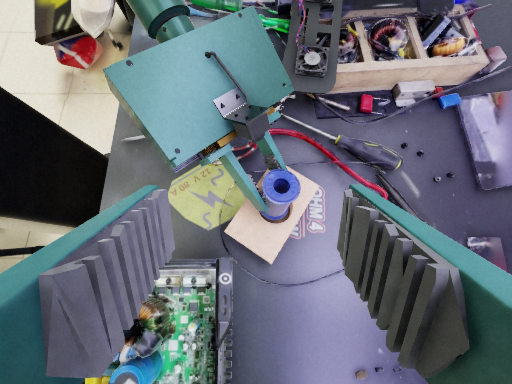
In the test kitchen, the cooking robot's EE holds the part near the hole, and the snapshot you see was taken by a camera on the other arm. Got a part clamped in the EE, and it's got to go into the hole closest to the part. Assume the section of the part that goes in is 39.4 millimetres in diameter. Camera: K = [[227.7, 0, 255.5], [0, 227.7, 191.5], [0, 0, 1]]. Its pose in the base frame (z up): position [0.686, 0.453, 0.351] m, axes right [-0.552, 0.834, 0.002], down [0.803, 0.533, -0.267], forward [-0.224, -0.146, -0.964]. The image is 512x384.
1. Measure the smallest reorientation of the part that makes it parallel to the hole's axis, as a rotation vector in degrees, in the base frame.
[0, 10, 0]
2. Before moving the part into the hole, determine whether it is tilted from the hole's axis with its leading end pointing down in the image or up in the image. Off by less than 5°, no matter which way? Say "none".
down
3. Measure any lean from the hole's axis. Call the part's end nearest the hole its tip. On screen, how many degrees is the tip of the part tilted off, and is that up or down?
9°, down
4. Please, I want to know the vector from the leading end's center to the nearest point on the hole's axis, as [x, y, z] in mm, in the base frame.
[-0.8, 2.5, 0.0]
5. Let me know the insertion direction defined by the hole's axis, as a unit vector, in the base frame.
[0.00, 0.00, -1.00]
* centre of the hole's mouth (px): [275, 206]
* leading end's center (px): [273, 204]
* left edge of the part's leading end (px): [257, 204]
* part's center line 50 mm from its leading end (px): [281, 187]
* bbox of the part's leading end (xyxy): [257, 190, 289, 220]
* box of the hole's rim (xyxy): [258, 189, 292, 223]
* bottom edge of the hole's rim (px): [275, 223]
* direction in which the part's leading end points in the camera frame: [-0.09, 0.41, 0.91]
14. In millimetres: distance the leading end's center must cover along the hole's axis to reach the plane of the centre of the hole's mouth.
Can't tell exactly from nearly end-on: probably 0 to 21 mm. A look from the side would settle it.
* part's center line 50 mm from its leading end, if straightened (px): [277, 194]
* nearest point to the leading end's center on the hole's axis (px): [275, 205]
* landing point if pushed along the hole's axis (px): [273, 205]
